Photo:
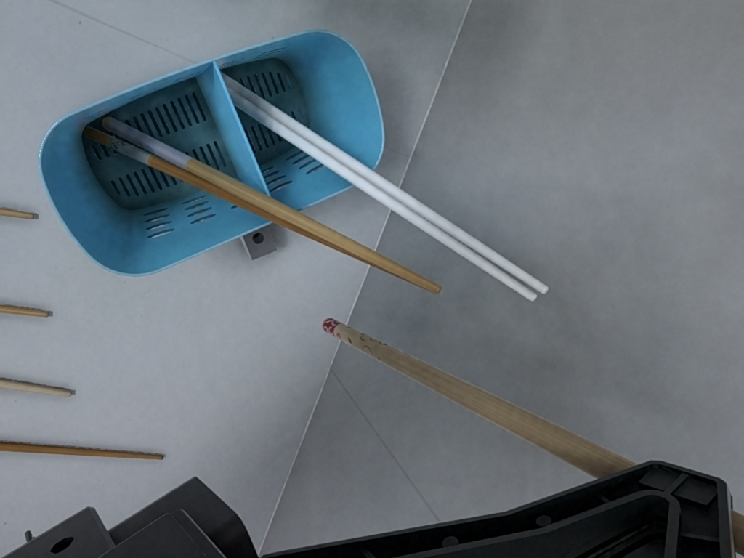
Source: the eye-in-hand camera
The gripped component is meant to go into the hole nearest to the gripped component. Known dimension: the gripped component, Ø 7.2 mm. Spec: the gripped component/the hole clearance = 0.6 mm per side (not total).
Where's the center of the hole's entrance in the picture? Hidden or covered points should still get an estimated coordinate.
[258, 238]
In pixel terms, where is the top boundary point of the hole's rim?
[257, 232]
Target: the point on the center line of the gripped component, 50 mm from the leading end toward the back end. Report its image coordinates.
[374, 348]
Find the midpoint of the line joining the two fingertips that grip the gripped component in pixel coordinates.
[692, 498]
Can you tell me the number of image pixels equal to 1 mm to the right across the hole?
1.4
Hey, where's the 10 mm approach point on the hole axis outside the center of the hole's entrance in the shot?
[261, 241]
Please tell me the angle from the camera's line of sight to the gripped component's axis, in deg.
25°
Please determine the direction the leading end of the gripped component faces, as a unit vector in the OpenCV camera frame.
[-0.45, -0.12, 0.89]
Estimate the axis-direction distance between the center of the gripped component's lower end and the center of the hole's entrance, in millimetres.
156.2 mm
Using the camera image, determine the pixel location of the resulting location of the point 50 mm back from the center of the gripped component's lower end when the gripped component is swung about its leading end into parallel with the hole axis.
[367, 373]
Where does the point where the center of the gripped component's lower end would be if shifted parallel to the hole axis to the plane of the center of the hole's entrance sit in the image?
[261, 241]
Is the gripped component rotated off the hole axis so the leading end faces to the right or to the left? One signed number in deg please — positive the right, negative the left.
-4
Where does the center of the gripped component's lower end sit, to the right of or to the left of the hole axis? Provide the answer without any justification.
right
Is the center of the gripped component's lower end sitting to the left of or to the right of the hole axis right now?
right
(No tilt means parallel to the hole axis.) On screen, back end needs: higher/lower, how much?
Lower, 11°
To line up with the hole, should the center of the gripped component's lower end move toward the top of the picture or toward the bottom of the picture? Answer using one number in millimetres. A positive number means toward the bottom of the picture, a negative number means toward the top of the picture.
-2.7
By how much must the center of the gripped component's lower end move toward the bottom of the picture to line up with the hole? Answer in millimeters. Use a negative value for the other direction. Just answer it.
-2.7
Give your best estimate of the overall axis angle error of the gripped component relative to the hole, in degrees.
12°
